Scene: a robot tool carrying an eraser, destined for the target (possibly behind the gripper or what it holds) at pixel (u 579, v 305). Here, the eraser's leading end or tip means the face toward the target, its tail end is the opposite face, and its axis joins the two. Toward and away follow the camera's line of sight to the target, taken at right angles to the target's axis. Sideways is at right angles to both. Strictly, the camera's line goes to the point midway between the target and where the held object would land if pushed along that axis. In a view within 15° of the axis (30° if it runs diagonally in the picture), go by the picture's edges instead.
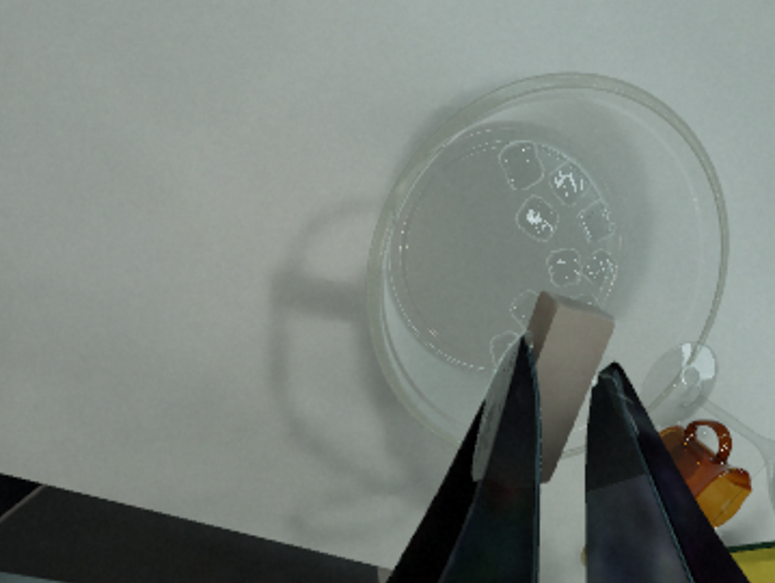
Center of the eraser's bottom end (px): (540, 384)
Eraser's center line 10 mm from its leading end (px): (552, 401)
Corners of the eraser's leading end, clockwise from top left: (541, 289), (601, 308), (539, 462), (480, 457)
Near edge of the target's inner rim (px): (431, 157)
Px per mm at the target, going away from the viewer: 2.1
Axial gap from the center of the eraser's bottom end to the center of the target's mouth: 40.6 mm
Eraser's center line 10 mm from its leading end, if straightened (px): (554, 402)
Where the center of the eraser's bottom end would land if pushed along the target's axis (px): (498, 332)
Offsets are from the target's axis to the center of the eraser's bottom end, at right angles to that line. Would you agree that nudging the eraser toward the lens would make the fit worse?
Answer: Yes
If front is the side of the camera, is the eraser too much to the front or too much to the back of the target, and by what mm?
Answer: Too much to the front, 18.9 mm.
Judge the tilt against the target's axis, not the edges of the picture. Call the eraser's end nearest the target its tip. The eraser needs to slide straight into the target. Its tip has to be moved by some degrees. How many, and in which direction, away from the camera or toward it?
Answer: 3.9 degrees, toward the camera.
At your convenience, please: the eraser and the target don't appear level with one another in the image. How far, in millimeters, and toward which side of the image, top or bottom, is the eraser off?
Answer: Toward the bottom, 28.2 mm
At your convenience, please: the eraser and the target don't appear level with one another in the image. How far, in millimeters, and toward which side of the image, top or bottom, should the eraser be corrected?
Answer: Toward the top, 28.2 mm
